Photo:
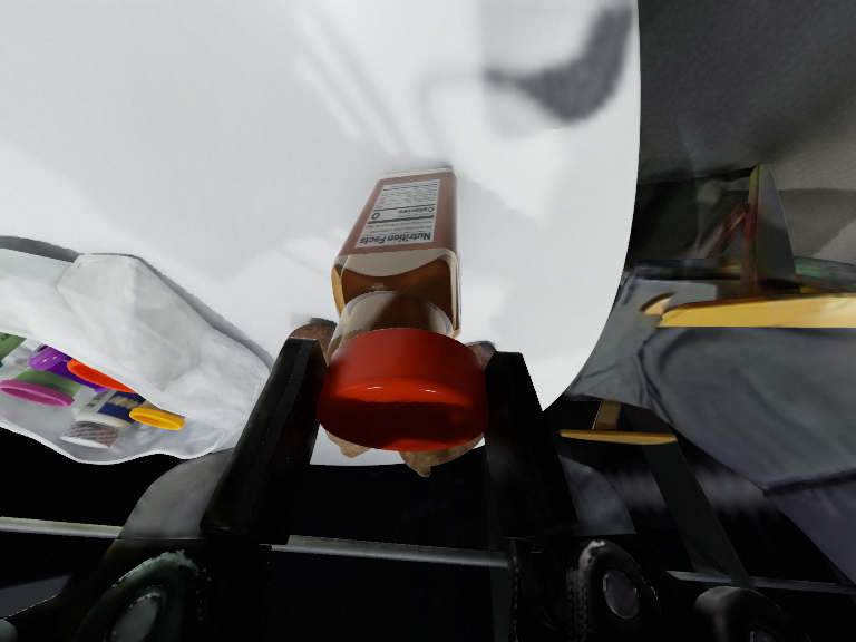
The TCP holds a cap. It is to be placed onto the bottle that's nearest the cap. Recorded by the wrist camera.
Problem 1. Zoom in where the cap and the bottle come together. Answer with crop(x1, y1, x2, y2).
crop(220, 150, 560, 490)
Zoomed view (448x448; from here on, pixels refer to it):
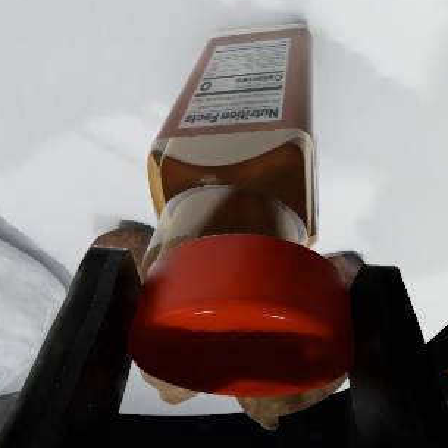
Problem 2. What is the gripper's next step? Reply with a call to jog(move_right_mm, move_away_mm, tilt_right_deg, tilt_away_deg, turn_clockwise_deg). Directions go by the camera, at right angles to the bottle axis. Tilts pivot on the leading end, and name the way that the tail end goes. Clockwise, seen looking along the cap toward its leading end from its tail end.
jog(-5.7, 2.1, -3, 1, 0)
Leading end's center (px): [248, 297]
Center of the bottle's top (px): [224, 287]
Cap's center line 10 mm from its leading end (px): [245, 340]
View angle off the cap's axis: 60°
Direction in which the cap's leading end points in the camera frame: [0.01, -0.74, 0.67]
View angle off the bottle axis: 60°
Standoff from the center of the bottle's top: 2.8 mm
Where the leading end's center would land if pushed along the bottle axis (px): [249, 286]
